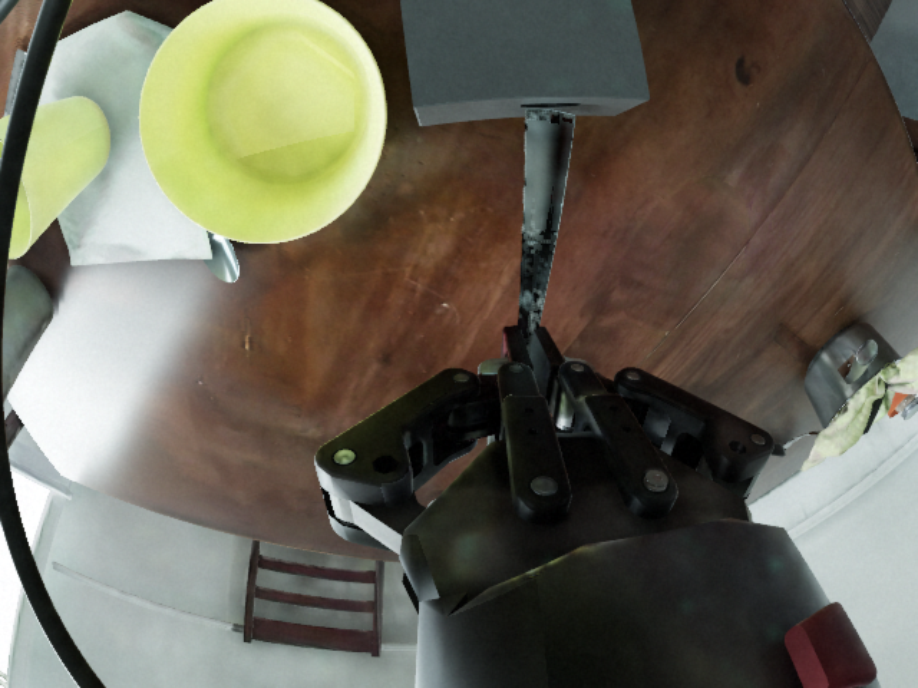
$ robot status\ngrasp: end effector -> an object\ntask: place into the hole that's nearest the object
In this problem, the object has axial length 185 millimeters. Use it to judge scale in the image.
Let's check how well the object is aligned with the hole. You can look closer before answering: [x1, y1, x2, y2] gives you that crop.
[420, 40, 640, 260]
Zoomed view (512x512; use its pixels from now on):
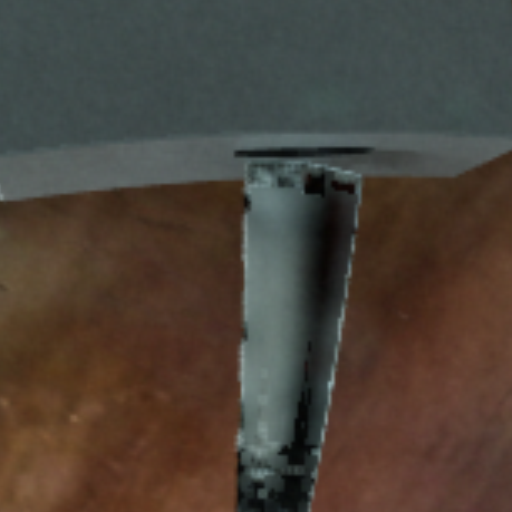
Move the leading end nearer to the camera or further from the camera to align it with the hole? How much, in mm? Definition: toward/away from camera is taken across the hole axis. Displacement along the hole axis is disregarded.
Can't tell exactly from this view: probably between 2.0 mm nearer and 8.0 mm further. A closer look or another angle would help.
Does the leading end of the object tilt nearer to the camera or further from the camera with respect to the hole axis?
nearer
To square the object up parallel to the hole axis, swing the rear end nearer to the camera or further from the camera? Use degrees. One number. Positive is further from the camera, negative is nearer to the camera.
-8
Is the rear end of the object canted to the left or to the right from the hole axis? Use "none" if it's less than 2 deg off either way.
left
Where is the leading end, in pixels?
(303, 161)
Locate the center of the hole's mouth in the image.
(302, 153)
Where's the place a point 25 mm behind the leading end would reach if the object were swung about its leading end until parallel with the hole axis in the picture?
(322, 319)
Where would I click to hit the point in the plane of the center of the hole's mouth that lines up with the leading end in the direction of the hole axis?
(302, 150)
